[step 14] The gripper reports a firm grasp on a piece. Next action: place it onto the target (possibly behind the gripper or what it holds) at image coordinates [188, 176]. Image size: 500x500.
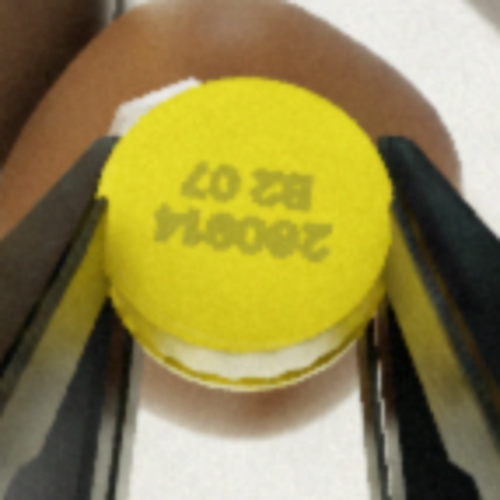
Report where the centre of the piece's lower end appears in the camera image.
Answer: [246, 255]
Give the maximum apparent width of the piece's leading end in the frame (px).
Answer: 278 px
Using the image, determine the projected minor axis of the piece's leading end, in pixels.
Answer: 257 px
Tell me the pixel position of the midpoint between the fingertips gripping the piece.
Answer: [246, 183]
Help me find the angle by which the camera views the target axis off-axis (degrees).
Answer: 9°
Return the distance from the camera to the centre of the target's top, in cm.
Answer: 11.1 cm
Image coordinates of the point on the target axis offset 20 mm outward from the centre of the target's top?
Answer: [166, 156]
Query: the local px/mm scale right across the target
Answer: 7.9
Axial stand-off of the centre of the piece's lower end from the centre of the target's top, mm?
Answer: Can't tell exactly from nearly end-on: probably 2 to 14 mm. A look from the side would help.
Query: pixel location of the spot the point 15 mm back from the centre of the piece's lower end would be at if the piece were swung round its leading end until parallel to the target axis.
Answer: [239, 253]
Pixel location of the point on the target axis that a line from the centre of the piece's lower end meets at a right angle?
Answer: [180, 168]
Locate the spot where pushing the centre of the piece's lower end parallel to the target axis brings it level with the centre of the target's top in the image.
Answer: [249, 256]
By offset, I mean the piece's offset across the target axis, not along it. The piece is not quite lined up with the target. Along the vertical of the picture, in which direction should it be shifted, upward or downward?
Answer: Upward
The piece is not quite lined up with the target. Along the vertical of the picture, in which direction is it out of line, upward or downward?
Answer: Downward
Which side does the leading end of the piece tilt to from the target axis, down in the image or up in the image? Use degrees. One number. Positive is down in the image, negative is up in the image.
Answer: 16
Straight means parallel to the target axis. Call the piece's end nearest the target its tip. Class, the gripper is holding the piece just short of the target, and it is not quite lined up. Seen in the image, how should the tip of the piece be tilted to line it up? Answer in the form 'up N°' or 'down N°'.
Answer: up 16°
